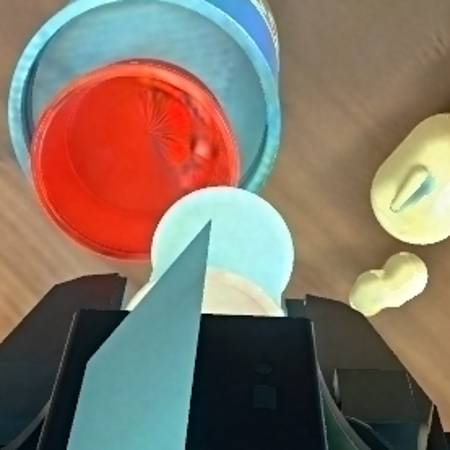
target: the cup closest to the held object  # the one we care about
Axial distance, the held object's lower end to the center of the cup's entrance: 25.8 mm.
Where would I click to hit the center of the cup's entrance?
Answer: x=134, y=167
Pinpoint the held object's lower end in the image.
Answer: x=222, y=253
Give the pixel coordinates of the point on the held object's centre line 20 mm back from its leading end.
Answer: x=216, y=288
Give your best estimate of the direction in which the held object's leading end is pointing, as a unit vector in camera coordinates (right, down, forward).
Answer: [0.00, -0.24, 0.97]
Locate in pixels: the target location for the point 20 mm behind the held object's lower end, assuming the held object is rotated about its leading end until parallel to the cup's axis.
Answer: x=217, y=296
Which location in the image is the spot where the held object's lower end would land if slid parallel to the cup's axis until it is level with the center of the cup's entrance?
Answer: x=228, y=207
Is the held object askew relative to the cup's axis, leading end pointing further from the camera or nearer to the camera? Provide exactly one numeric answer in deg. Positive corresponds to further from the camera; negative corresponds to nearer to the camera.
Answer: 4
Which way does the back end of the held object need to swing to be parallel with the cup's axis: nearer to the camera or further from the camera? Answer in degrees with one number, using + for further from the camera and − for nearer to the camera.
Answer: 4
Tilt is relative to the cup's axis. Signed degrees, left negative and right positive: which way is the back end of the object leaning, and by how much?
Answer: -2°
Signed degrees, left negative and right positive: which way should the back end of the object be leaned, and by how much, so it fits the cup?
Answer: +2°
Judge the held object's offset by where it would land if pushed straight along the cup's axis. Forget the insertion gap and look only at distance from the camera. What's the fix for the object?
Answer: Move it toward the camera.
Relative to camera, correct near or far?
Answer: Near
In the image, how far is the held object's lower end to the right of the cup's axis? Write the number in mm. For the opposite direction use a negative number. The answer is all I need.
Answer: 23
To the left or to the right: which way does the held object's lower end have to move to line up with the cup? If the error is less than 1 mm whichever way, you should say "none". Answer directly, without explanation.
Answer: Left
